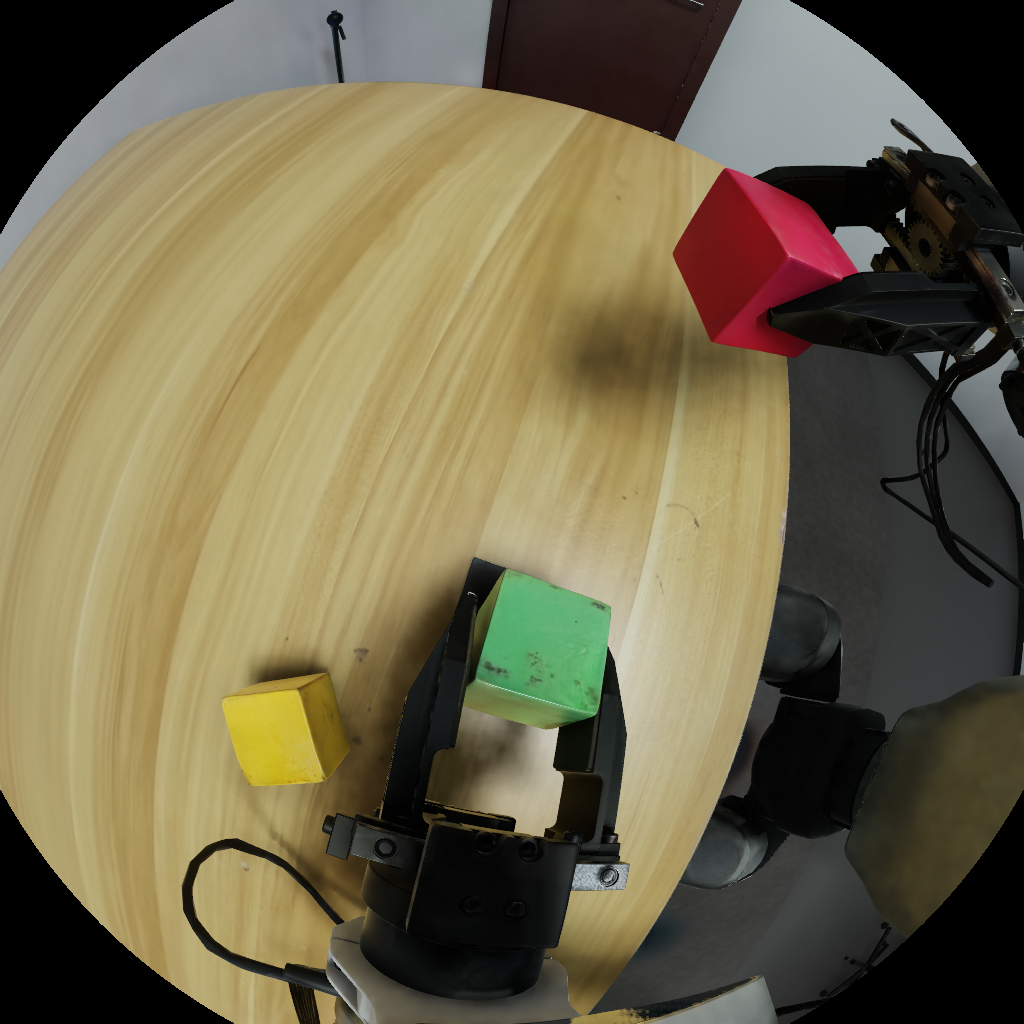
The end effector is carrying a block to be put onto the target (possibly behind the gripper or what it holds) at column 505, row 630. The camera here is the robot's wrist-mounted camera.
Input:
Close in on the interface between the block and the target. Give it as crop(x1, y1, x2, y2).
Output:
crop(370, 540, 710, 880)
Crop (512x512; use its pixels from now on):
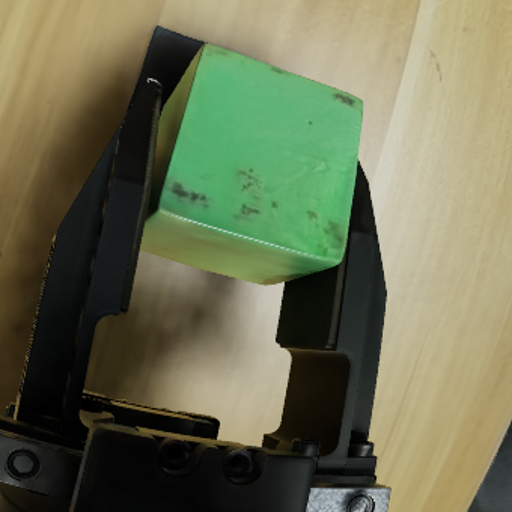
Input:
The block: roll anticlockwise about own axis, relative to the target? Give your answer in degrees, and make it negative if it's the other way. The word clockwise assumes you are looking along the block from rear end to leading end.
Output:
-1
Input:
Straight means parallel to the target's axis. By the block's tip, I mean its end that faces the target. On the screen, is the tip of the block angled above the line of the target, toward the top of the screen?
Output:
No
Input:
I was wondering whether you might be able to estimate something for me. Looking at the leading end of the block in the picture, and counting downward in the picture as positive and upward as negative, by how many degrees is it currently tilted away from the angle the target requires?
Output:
+23°
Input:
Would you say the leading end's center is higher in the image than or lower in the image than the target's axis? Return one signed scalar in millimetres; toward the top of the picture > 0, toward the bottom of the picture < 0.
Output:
-14.5
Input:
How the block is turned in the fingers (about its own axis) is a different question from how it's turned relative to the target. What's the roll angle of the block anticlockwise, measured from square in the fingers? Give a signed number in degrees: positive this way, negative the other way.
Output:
-3
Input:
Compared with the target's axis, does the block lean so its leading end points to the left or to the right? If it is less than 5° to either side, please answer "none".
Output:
Left
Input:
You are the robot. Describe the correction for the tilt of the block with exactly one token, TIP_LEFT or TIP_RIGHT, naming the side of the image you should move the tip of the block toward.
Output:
TIP_RIGHT
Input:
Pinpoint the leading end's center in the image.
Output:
[213, 196]
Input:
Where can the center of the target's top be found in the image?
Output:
[204, 135]
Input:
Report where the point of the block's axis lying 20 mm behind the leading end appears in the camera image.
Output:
[240, 176]
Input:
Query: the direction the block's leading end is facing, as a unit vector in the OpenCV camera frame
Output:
[-0.30, 0.58, 0.76]
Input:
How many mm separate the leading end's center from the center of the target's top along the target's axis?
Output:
Can't tell exactly when looking along the axis: roughly 16 to 35 mm. A side view would help.
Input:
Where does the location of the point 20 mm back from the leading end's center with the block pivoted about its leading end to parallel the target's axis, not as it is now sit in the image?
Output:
[224, 211]
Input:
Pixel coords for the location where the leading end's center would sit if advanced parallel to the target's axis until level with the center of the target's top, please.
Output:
[203, 182]
